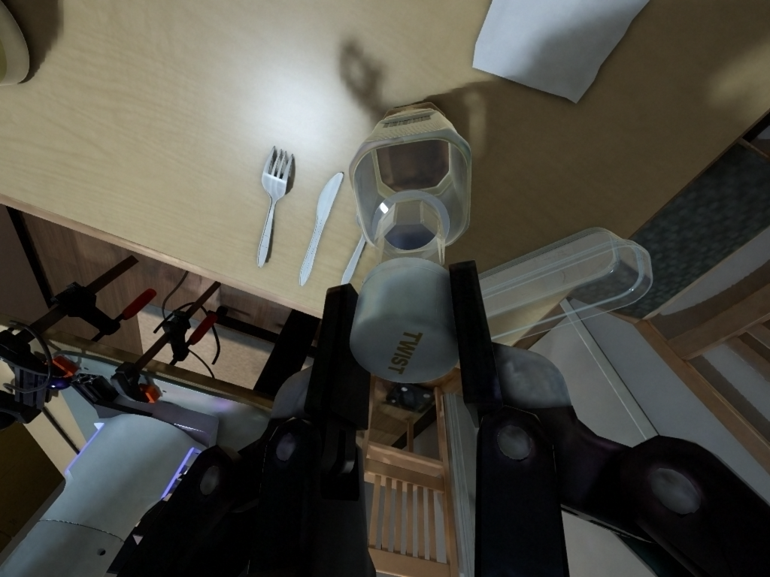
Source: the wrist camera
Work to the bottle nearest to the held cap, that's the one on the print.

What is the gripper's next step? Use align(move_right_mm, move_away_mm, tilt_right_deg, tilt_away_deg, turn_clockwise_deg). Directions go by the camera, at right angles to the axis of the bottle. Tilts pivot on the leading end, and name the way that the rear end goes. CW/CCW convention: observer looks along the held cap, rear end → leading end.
align(-0.1, -5.8, 3, -3, 0)
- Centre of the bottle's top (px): [409, 253]
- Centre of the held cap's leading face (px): [408, 298]
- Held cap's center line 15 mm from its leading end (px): [405, 334]
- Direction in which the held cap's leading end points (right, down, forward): [0.13, -0.64, 0.75]
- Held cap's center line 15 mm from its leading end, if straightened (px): [408, 332]
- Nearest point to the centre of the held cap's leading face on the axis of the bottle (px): [408, 284]
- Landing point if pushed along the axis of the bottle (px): [409, 266]
